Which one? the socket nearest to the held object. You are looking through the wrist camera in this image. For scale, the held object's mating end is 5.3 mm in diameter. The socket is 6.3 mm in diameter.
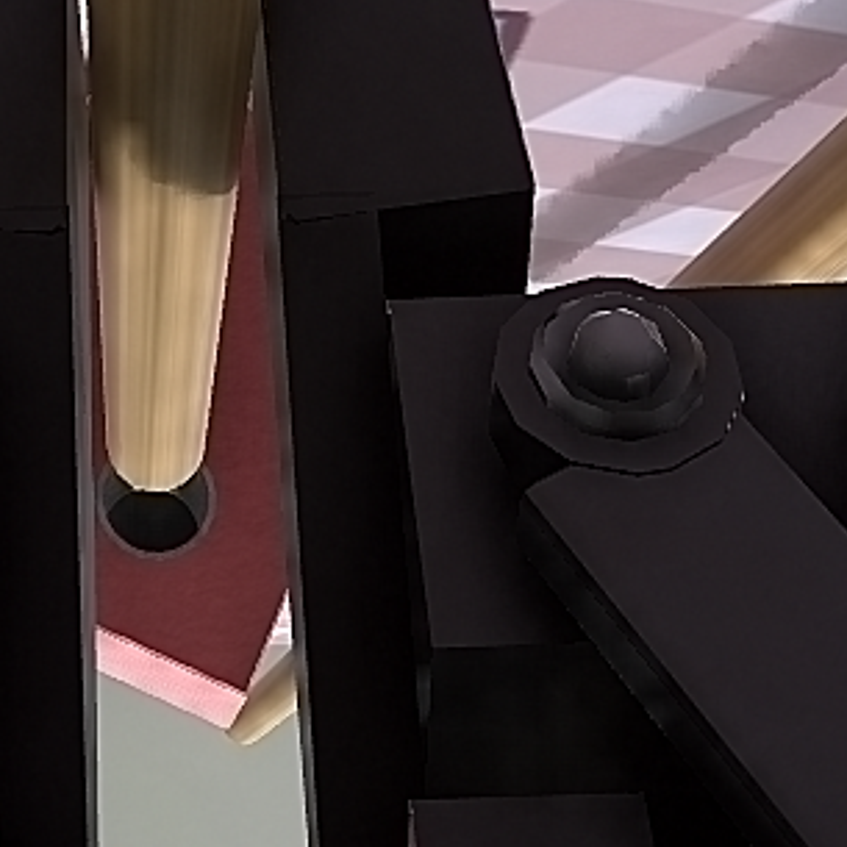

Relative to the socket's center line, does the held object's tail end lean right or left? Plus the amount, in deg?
left, 0.7°
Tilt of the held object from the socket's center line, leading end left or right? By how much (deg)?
right, 0.7°
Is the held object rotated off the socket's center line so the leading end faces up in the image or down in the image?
down
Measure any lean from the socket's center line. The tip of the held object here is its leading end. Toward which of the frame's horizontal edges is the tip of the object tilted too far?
Toward the bottom edge
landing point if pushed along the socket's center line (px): (148, 503)
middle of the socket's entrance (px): (156, 497)
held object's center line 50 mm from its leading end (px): (169, 85)
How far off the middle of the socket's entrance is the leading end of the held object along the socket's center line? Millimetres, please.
Can't tell exactly when looking along the axis: probably 11 to 28 mm. A look from the side would settle it.
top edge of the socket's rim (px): (155, 443)
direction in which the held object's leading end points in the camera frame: [0.02, 0.47, 0.88]
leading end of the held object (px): (155, 450)
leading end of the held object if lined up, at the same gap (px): (163, 444)
